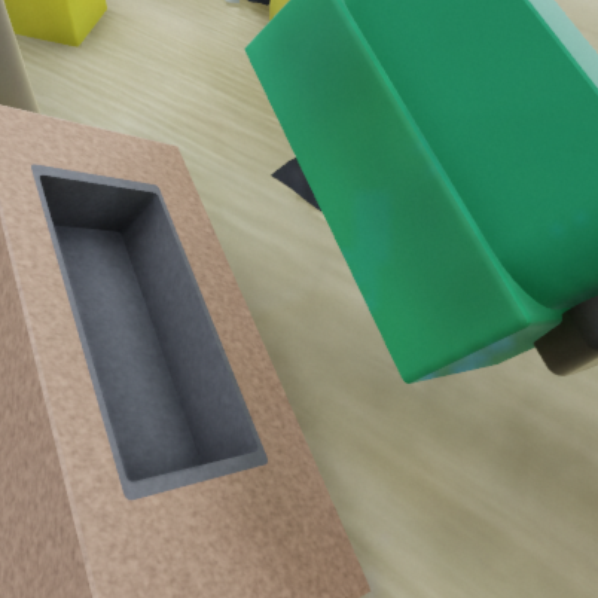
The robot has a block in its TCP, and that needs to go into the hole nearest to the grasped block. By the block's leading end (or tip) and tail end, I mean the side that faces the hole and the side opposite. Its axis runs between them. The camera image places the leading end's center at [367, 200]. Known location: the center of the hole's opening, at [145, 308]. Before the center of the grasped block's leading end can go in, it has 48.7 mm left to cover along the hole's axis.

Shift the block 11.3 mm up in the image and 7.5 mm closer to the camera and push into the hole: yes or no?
No. Tilt the block's tail end 2° up in the image and 3° farther from the camera, pivoting on its leading end. Then make that move, and push it straight in.
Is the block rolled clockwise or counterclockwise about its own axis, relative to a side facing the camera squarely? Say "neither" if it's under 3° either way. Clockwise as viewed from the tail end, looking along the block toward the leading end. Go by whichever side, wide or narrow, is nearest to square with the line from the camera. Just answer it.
clockwise
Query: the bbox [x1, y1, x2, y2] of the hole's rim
[38, 174, 259, 482]
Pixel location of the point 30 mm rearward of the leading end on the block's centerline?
[522, 88]
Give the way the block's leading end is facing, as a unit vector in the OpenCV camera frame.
[-0.60, 0.54, 0.58]
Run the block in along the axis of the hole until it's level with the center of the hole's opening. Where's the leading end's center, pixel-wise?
[198, 335]
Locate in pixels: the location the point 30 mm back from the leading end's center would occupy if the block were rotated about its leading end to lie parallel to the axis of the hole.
[518, 80]
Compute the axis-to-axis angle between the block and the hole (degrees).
4°
